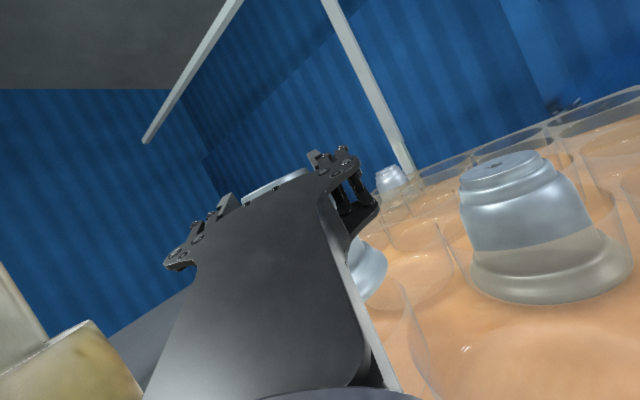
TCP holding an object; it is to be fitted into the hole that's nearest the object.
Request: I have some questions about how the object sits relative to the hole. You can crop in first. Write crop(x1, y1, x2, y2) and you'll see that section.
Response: crop(190, 100, 480, 390)
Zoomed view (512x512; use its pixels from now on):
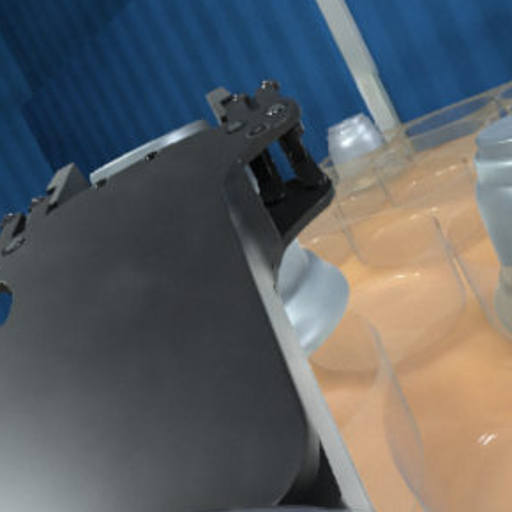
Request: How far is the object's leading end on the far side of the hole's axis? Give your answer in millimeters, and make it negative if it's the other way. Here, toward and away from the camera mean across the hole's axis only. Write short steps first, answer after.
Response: Leading end at (242, 330), hole at (254, 381)
Gap along the axis ≈ 16.7 mm
Pushed straight in, it lands at (261, 366)
Its miss has a component of 9.2 px farther from the camera
Scale that way ≈ 1.25 px/mm
Offset = 9.2 / 1.25 = 7.4 mm
Answer: 7.4
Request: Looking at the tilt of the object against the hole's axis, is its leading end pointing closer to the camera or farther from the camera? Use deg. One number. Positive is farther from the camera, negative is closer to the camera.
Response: 0
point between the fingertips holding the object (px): (149, 147)
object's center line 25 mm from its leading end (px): (214, 276)
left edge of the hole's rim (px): (134, 452)
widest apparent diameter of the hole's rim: 278 px
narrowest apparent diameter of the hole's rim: 143 px
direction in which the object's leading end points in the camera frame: [0.45, 0.89, 0.09]
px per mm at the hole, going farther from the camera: 1.3
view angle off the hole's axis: 62 deg
